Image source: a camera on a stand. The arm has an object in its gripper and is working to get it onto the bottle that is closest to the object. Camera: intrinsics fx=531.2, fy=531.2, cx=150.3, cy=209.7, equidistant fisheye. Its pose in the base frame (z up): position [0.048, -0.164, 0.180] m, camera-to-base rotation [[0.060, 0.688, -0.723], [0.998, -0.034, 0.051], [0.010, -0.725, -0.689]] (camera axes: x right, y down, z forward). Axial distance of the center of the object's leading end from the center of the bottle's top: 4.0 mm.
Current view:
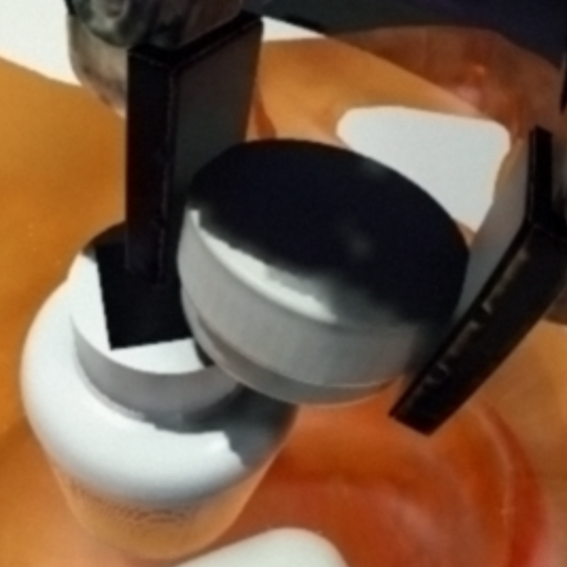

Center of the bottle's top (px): [167, 284]
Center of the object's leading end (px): [302, 303]
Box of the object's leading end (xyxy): [182, 227, 413, 406]
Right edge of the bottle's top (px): [268, 305]
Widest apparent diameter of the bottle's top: 200 px
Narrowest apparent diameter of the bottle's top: 158 px
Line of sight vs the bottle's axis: 38 deg
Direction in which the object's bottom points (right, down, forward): [-0.10, 0.80, 0.59]
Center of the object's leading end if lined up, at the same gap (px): [168, 268]
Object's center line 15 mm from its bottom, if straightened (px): [327, 233]
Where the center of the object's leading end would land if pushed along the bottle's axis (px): [296, 319]
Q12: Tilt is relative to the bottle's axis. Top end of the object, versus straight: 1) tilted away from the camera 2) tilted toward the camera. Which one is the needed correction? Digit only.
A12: 2
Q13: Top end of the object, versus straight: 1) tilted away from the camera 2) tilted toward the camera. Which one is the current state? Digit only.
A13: 1
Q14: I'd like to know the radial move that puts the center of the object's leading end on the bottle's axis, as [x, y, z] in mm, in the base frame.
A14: [-8.2, -19.2, 0.0]
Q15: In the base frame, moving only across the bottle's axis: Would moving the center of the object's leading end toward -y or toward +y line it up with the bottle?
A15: -y
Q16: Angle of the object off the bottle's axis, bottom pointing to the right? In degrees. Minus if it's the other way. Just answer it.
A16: -3
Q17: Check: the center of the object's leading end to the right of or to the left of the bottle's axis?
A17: Right
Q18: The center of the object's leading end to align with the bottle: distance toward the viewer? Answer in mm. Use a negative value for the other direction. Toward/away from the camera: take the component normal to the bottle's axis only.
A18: -1.6
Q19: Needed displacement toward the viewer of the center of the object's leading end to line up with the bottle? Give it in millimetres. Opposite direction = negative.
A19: -1.6
